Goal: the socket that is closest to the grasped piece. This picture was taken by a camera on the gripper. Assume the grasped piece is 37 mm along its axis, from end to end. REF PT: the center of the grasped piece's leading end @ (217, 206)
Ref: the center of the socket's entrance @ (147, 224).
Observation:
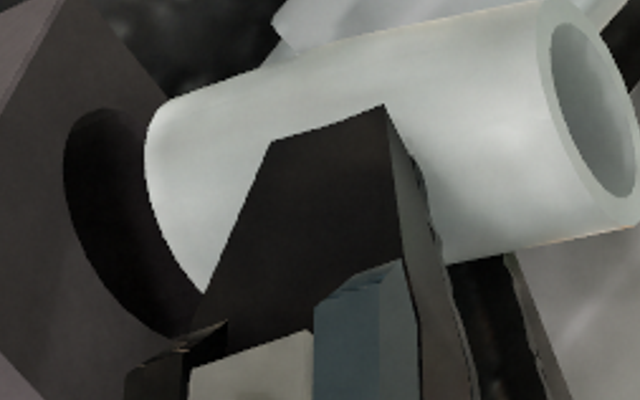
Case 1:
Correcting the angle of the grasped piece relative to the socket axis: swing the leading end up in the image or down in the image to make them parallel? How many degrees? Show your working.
Leading end at (217, 206)
30 mm back along its center line: (517, 129)
If it were straight, that would be at (510, 100)
The difference has a component of 30.2 px down in the image
At about 12.7 px/mm, that's 30.2 / 12.7 = 2.4 mm
Its tail end leans asin(2.4 / 30) = 5° that way, so its leading end points up in the image
Answer: 5° down
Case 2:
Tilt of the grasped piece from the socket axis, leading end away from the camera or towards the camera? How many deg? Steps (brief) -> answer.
Leading end at (217, 206)
30 mm back along its center line: (517, 129)
If it were straight, that would be at (510, 100)
The difference has a component of 3.2 px towards the camera
At about 5.17 px/mm, that's 3.2 / 5.17 = 0.6 mm
Its tail end leans asin(0.6 / 30) = 1° that way, so its leading end points away from the camera
Answer: 1° away
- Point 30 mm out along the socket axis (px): (428, 122)
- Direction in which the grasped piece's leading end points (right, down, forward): [-0.79, 0.28, 0.55]
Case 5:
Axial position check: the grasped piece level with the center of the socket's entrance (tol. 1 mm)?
No
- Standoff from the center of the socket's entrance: 6.6 mm
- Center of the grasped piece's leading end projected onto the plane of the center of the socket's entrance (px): (161, 227)
